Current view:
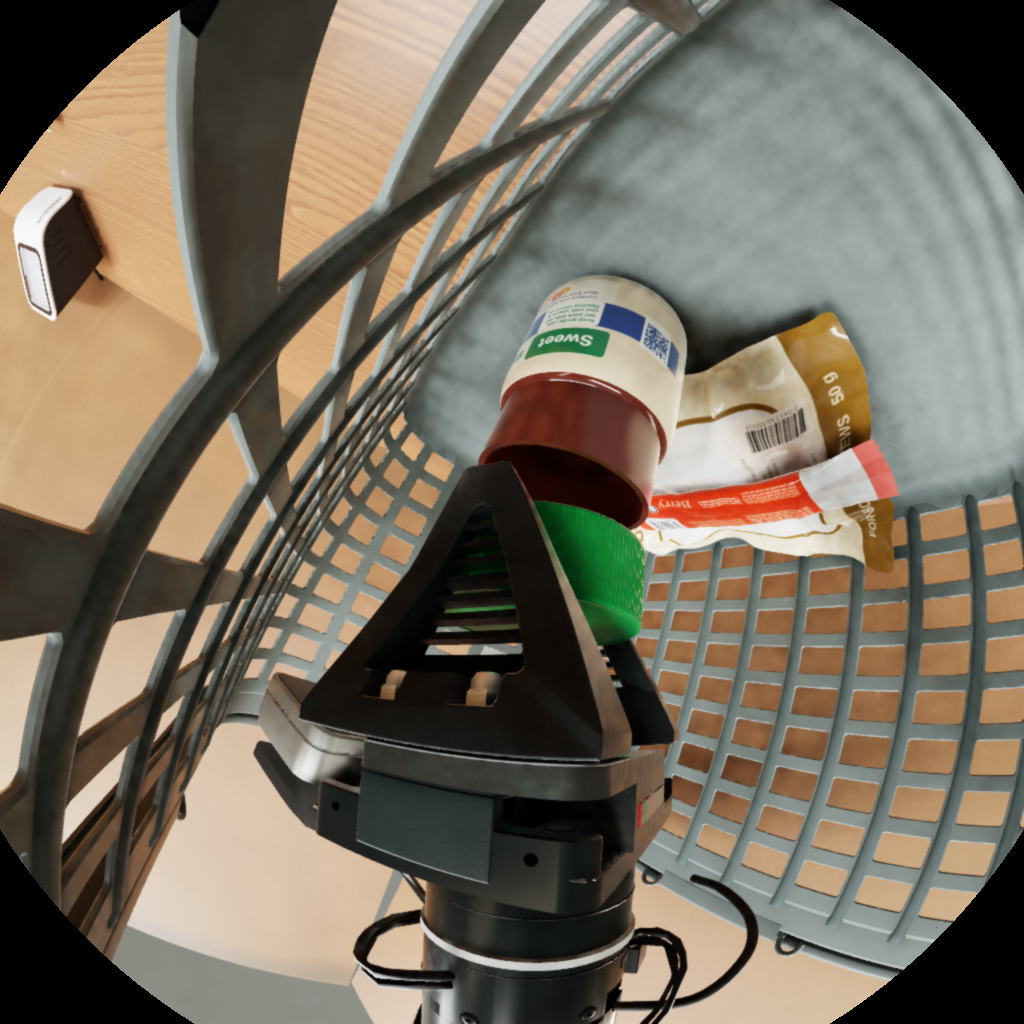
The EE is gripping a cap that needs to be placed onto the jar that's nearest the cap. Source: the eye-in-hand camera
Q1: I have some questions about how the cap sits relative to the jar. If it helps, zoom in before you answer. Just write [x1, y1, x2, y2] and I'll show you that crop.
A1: [400, 370, 740, 710]
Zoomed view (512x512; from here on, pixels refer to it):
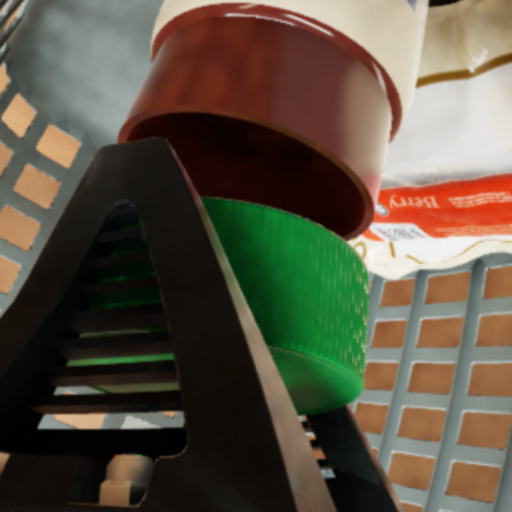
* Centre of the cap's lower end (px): [214, 276]
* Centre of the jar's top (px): [242, 187]
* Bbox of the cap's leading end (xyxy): [62, 195, 369, 328]
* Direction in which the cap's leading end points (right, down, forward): [0.14, -0.86, 0.48]
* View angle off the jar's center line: 65.2°
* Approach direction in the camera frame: [0.35, -0.87, 0.35]
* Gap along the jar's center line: 18.6 mm
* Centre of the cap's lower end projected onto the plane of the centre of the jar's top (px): [240, 202]
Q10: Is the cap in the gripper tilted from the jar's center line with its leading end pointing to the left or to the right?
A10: Left
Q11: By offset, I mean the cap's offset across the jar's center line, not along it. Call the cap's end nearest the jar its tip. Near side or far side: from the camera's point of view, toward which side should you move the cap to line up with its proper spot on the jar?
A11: Near side
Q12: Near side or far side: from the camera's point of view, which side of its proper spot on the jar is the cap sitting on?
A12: Far side
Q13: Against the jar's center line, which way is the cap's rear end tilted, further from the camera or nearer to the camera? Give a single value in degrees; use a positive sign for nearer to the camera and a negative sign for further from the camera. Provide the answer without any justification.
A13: 8.0
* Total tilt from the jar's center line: 14.2°
